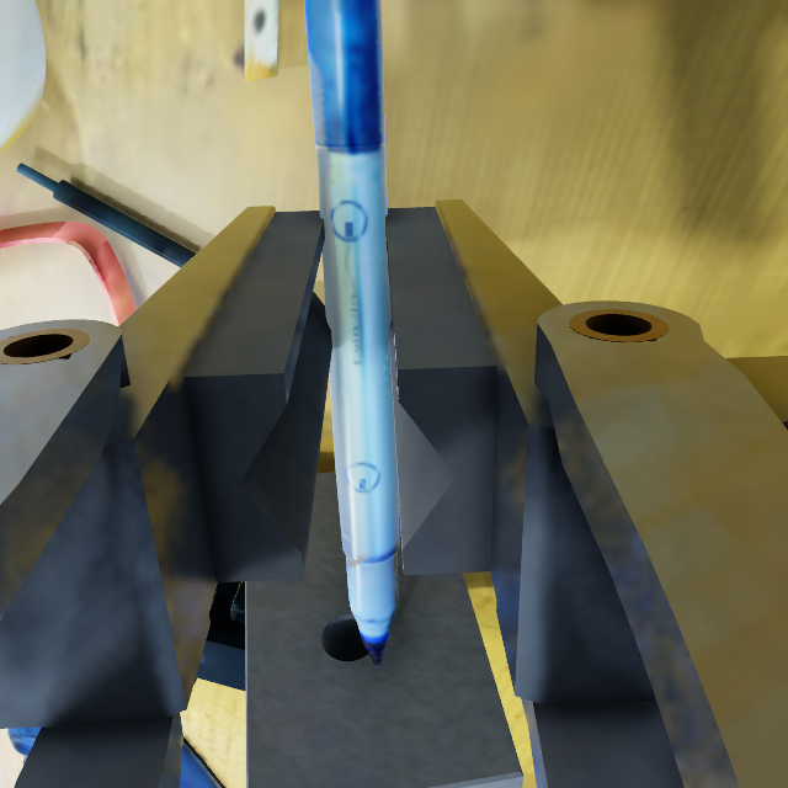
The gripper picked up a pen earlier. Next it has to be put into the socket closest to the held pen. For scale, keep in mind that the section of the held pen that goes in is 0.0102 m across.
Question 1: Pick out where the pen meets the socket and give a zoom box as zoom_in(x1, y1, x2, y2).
zoom_in(240, 488, 540, 788)
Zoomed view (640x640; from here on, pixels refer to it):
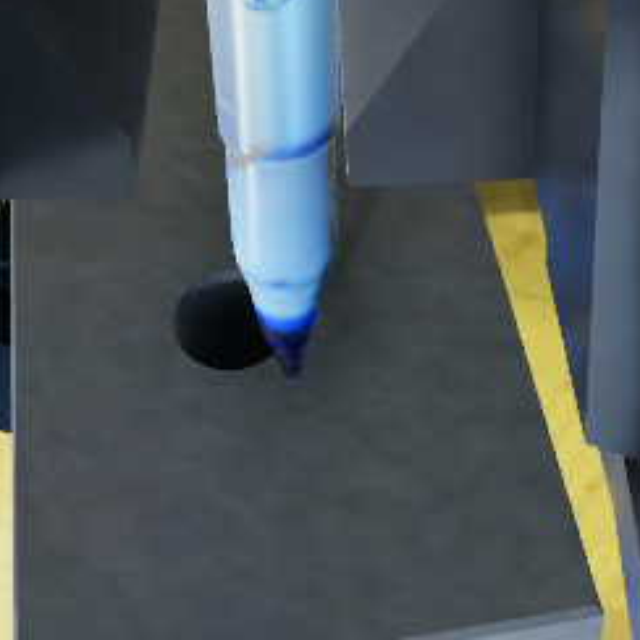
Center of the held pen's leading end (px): (292, 381)
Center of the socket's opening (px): (232, 318)
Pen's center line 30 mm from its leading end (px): (278, 106)
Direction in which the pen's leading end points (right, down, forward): [0.03, 0.90, 0.43]
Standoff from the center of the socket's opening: 1.7 mm
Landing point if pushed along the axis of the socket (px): (293, 392)
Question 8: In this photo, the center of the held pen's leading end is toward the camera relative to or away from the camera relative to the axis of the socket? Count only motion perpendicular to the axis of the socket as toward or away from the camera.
Toward
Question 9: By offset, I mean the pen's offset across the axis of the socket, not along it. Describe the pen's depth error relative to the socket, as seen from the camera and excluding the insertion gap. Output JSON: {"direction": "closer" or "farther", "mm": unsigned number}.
{"direction": "closer", "mm": 8.5}
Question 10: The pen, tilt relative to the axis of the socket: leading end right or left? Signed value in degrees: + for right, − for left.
-1
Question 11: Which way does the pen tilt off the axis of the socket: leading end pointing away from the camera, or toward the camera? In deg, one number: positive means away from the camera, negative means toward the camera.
-11
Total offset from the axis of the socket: 9.9 mm
